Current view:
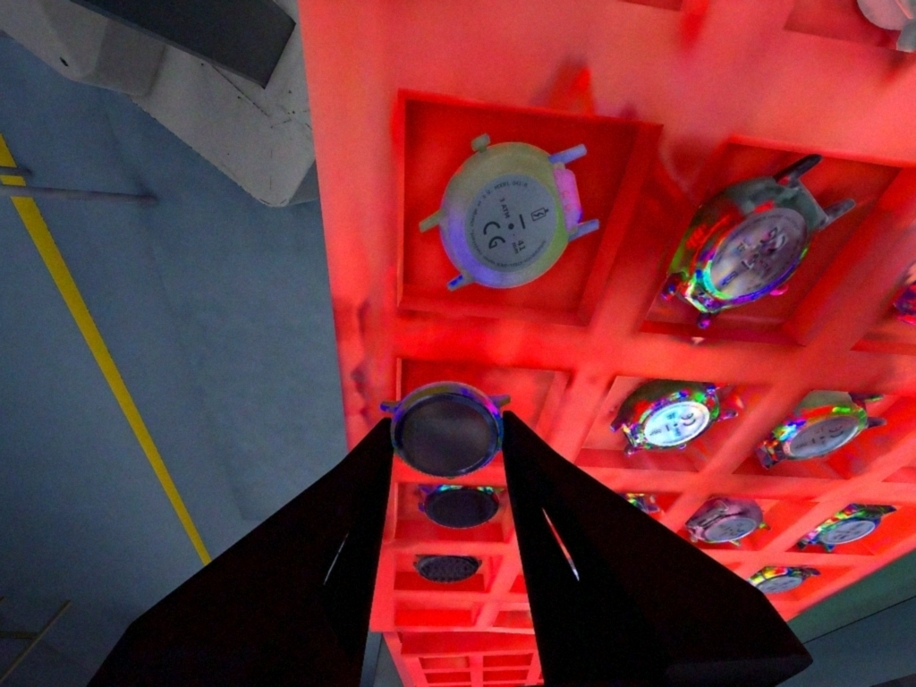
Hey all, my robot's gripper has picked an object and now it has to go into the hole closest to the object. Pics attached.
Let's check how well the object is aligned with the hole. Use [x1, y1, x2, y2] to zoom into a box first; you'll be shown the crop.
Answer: [220, 220, 670, 670]
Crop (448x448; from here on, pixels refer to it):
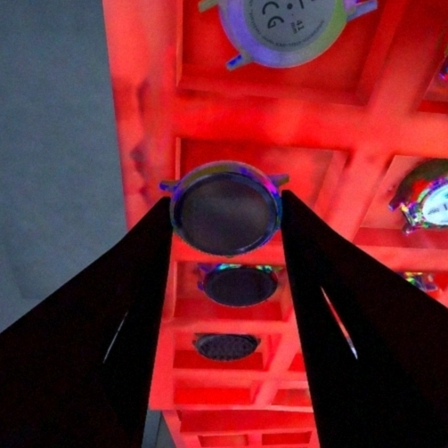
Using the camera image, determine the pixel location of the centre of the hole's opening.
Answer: (253, 197)
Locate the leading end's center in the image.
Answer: (226, 198)
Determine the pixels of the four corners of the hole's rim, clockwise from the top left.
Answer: (174, 136), (349, 150), (314, 243), (174, 235)
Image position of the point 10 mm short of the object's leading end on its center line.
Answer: (226, 215)
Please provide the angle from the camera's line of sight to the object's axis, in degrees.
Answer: 37°
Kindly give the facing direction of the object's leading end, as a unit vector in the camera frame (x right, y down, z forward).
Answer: [-0.02, -0.38, 0.92]
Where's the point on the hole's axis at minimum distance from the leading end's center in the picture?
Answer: (254, 206)
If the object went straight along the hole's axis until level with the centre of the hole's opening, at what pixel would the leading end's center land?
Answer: (226, 189)
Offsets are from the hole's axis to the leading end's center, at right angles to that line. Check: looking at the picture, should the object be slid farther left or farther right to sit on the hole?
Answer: Farther right
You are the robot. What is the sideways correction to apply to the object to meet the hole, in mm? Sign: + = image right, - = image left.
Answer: +11.5 mm
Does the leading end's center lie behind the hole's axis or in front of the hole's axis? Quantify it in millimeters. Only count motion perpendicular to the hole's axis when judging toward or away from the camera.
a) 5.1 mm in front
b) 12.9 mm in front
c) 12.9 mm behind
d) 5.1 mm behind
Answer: a
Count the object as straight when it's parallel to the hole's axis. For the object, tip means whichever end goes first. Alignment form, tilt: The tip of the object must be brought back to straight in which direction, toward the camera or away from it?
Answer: The tip must be brought back 8° toward the camera.
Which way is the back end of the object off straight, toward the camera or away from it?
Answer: Toward the camera, by 8°.
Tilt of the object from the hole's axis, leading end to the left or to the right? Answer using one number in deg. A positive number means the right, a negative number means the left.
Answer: 0
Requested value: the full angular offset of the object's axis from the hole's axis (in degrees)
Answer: 8°
